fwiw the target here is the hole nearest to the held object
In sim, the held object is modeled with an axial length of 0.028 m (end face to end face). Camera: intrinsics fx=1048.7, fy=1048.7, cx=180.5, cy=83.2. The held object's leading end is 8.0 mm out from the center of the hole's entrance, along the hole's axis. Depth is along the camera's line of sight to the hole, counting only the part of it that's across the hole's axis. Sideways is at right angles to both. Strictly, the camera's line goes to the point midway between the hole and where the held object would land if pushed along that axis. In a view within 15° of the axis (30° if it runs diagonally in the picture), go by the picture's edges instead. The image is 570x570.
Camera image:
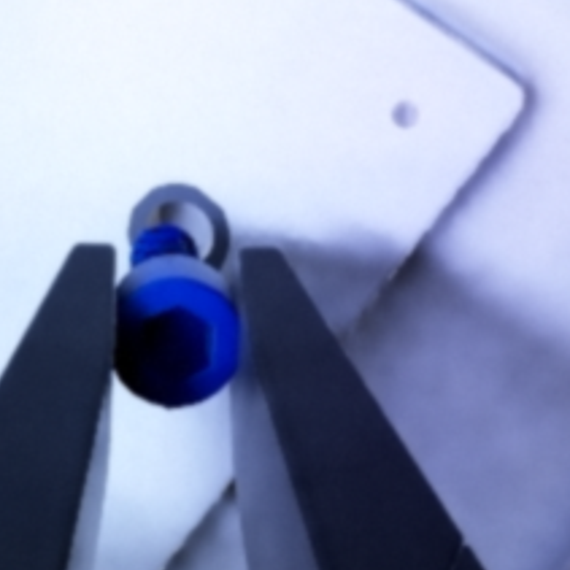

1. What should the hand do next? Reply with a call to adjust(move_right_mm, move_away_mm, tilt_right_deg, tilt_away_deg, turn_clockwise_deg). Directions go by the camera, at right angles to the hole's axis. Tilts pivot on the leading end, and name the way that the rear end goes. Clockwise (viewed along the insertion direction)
adjust(0.1, -0.4, -10, 8, 0)
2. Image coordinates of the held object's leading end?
(164, 256)
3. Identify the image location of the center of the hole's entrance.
(178, 235)
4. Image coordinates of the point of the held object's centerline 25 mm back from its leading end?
(174, 331)
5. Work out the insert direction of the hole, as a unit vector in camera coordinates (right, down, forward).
[0.17, -0.14, 0.97]
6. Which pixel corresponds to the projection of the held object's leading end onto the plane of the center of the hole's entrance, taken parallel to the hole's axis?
(176, 237)
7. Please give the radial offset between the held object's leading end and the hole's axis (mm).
0 mm
